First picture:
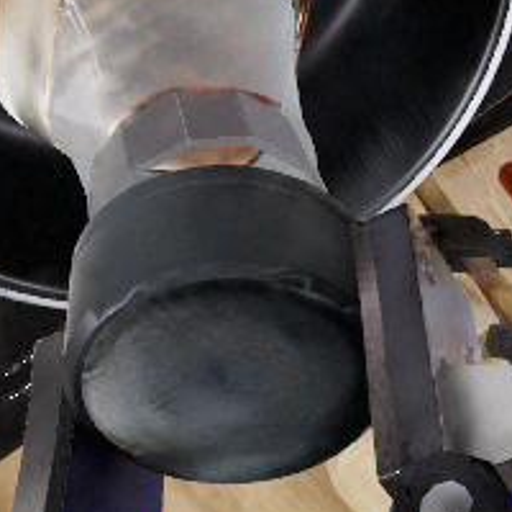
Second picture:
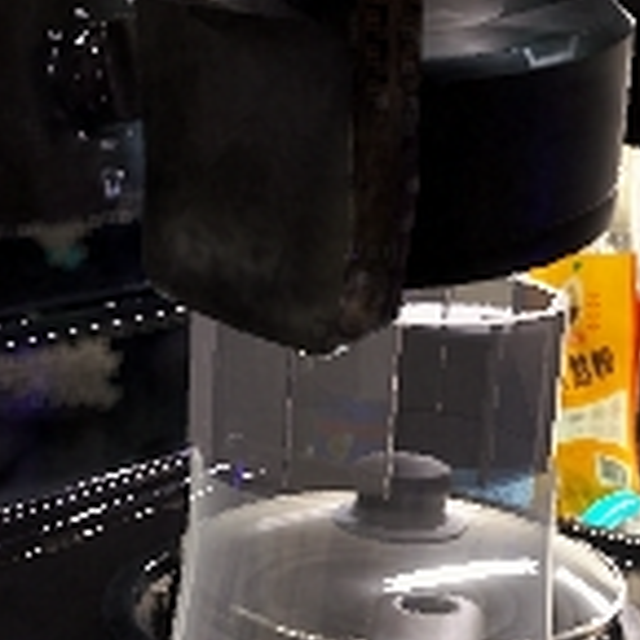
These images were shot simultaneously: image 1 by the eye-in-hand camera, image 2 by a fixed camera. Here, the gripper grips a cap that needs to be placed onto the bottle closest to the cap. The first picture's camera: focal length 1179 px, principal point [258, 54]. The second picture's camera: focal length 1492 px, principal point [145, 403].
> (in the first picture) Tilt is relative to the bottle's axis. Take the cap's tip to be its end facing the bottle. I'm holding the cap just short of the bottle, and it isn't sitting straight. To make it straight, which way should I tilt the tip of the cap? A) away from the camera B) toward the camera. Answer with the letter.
A
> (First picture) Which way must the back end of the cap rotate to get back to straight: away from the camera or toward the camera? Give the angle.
Toward the camera, 9.8°
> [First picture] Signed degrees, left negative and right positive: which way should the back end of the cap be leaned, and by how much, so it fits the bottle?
+9.5°
